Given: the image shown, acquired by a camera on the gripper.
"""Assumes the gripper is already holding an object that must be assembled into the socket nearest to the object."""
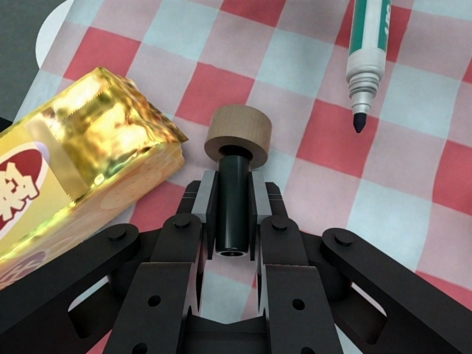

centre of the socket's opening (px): (235, 154)
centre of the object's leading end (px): (233, 163)
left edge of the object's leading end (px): (217, 162)
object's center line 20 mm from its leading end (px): (233, 200)
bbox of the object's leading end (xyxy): [217, 154, 250, 171]
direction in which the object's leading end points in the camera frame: [0.02, -0.88, 0.48]
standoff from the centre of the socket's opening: 5.1 mm
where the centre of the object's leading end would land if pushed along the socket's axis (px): (235, 154)
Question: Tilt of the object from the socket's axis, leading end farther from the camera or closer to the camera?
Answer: farther
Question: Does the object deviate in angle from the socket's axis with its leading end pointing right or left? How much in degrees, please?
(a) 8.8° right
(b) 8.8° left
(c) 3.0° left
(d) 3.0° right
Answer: b
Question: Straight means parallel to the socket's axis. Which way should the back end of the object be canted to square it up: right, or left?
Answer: It should be canted left.
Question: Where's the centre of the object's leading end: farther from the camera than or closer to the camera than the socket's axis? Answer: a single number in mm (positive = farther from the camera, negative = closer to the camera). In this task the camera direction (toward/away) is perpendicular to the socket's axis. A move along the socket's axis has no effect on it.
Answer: +0.2
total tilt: 10.0°
